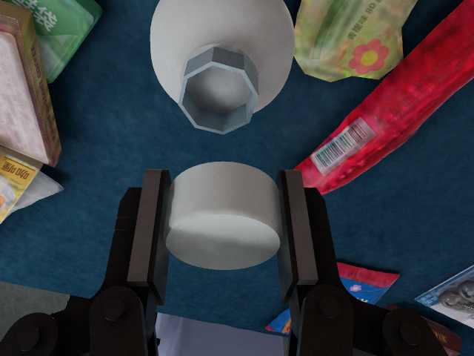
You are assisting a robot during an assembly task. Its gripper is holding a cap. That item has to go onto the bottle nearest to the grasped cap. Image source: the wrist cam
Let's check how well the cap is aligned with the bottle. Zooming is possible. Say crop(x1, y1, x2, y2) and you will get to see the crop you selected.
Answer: crop(90, 20, 340, 270)
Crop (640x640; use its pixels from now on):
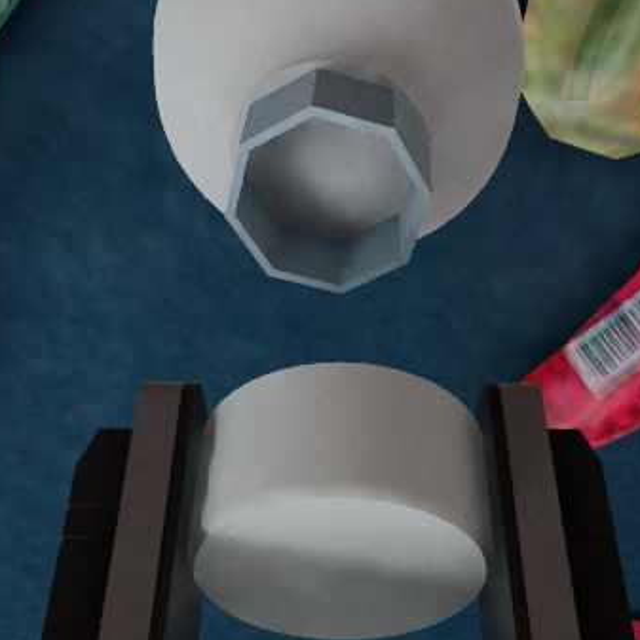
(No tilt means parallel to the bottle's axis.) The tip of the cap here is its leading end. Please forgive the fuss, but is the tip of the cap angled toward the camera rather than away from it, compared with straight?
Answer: Yes
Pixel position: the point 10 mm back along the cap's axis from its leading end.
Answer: (341, 521)
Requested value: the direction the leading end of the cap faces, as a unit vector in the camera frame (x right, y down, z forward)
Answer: [0.00, -0.78, 0.63]
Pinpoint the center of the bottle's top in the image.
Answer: (327, 206)
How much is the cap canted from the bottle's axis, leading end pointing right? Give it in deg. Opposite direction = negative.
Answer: -1
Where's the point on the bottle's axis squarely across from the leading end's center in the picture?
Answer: (313, 354)
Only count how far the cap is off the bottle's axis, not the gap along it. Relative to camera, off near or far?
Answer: Far
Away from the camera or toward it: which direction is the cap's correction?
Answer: Toward the camera.
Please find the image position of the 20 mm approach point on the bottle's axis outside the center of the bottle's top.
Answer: (320, 281)
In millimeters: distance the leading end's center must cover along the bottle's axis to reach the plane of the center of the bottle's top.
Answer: 35.5 mm
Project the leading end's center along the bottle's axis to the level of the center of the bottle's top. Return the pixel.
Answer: (350, 299)
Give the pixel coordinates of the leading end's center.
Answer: (343, 455)
